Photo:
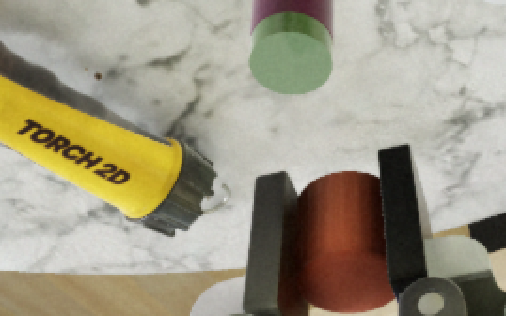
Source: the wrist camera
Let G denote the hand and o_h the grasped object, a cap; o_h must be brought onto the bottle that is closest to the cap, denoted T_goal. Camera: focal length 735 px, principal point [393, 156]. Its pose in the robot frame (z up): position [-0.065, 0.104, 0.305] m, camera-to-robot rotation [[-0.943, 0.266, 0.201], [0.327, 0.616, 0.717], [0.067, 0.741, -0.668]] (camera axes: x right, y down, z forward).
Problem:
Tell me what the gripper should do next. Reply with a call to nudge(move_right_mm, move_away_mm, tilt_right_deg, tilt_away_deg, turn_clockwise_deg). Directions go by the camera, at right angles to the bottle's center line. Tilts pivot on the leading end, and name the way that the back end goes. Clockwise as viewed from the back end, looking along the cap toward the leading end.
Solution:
nudge(-13.6, -12.6, 0, 3, 0)
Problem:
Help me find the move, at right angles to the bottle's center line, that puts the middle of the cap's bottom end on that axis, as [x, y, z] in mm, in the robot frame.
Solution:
[7.4, -17.0, 0.0]
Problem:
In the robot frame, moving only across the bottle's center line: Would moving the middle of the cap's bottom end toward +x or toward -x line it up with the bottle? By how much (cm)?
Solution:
+x, 0.74 cm
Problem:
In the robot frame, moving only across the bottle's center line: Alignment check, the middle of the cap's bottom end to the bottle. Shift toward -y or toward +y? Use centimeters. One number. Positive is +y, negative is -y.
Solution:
-1.70
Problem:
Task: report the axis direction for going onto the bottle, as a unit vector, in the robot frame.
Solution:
[0.00, 0.00, -1.00]
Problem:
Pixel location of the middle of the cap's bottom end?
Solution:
[348, 206]
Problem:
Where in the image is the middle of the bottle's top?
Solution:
[291, 64]
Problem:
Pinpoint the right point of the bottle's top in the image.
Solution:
[333, 65]
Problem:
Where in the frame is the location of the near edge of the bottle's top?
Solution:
[289, 31]
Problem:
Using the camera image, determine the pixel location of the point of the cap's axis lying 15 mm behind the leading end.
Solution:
[350, 258]
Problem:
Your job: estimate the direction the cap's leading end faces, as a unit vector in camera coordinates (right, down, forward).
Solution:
[-0.07, -0.70, 0.71]
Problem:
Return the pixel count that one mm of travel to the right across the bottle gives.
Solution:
4.1
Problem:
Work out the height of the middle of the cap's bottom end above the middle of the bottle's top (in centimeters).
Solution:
3.45 cm
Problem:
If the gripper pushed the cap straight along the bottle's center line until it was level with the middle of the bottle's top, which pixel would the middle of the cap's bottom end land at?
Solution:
[344, 102]
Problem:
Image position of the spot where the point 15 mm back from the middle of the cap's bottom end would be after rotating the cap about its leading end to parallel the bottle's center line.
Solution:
[350, 260]
